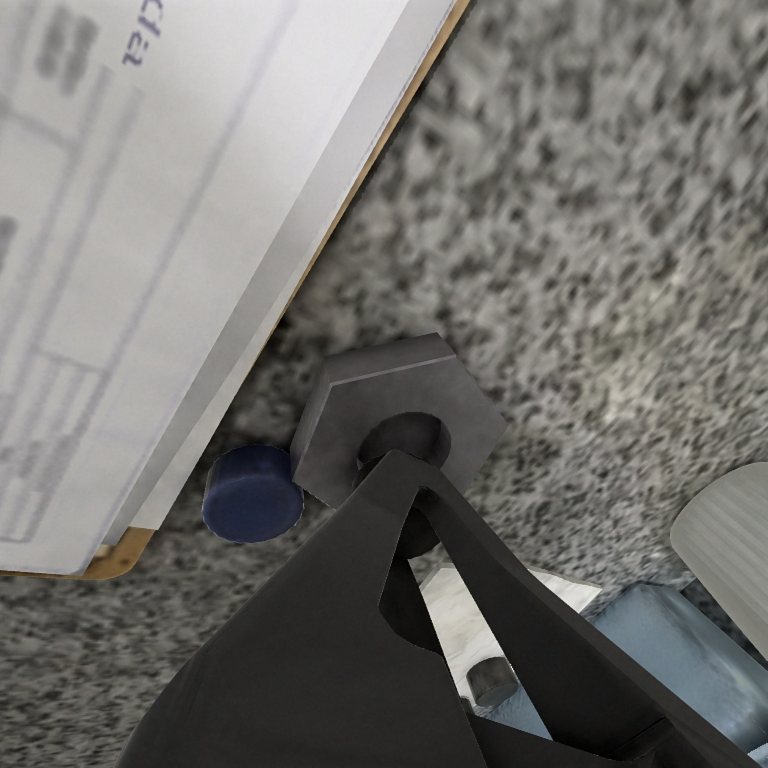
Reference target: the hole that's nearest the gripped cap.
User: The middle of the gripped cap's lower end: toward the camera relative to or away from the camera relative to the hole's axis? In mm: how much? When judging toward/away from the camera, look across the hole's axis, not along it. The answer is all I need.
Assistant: away, 8.0 mm
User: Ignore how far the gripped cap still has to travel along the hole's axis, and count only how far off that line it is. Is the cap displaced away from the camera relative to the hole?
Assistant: Yes
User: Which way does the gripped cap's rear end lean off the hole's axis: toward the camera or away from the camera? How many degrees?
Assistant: toward, 11°
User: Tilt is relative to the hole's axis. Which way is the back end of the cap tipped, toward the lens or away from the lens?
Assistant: Toward the lens
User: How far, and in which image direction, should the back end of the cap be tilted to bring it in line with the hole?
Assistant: 11° to the right
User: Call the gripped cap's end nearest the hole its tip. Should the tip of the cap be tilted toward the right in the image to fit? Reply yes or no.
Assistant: no
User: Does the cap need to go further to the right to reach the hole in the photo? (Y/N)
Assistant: Y
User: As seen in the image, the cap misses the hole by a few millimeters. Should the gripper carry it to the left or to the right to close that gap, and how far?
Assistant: To the right, 5.7 mm
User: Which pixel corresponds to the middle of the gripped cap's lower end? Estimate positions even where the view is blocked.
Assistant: x=396, y=489
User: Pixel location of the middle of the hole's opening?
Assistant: x=405, y=453
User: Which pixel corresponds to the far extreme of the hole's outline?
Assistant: x=417, y=485
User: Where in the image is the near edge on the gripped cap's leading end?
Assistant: x=383, y=452
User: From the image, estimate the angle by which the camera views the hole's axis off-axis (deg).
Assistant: 44°
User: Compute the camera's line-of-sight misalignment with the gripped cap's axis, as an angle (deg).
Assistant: 39°
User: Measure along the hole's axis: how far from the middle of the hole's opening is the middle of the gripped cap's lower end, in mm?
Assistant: 3.6 mm
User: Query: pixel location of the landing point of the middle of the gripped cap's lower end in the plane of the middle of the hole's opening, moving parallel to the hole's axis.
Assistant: x=393, y=480
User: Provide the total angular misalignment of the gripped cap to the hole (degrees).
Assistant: 16°
